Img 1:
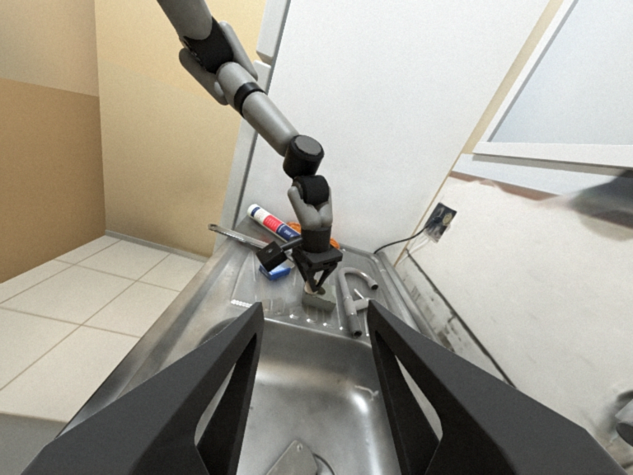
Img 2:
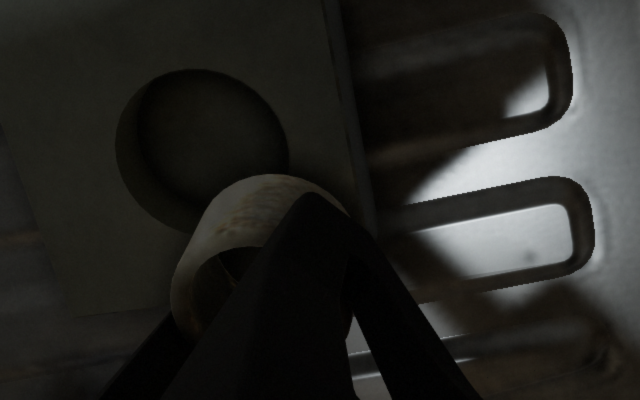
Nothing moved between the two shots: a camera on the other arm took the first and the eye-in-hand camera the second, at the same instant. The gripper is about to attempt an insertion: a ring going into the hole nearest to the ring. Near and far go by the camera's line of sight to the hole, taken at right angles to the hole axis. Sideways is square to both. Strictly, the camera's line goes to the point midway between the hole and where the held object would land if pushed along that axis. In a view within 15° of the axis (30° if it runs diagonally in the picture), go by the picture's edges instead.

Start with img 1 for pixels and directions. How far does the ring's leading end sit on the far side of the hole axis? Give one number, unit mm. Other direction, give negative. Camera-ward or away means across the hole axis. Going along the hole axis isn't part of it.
-13.9
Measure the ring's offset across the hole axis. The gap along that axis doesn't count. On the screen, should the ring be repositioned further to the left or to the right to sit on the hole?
It should be repositioned further to the right.
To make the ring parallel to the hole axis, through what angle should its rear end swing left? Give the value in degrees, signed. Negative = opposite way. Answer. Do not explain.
-6
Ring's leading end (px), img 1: [310, 289]
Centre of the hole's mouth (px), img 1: [318, 290]
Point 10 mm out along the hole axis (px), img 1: [320, 286]
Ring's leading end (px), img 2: [279, 244]
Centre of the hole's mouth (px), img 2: [201, 156]
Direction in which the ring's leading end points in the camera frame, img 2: [0.11, -0.47, 0.88]
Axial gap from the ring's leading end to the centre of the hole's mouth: 1.4 mm
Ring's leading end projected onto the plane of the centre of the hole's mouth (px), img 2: [280, 240]
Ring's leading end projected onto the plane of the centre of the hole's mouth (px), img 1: [310, 290]
